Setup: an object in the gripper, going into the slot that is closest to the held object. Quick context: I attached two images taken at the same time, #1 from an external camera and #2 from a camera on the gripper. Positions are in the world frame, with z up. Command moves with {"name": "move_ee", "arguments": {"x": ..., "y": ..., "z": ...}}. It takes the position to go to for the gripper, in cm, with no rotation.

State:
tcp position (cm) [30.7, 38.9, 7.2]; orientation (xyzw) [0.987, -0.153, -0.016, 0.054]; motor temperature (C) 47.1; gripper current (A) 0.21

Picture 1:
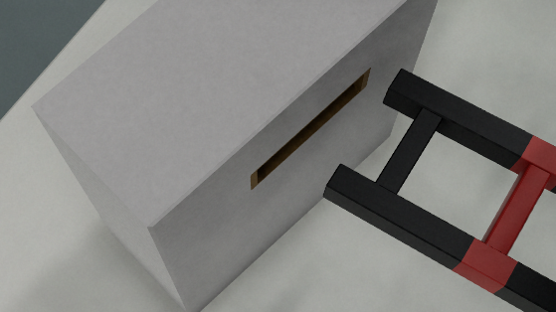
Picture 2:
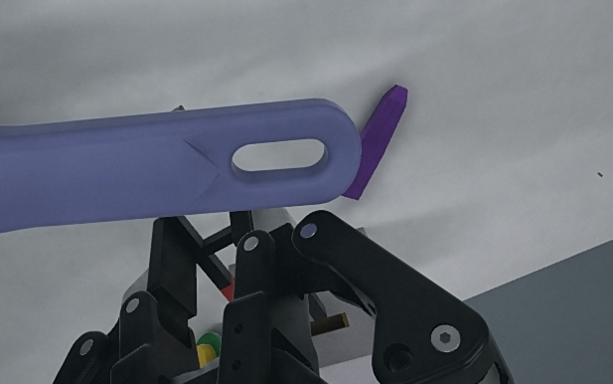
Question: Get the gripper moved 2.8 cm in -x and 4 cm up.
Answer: {"name": "move_ee", "arguments": {"x": 27.9, "y": 38.9, "z": 11.2}}

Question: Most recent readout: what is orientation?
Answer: [0.987, -0.153, -0.016, 0.054]
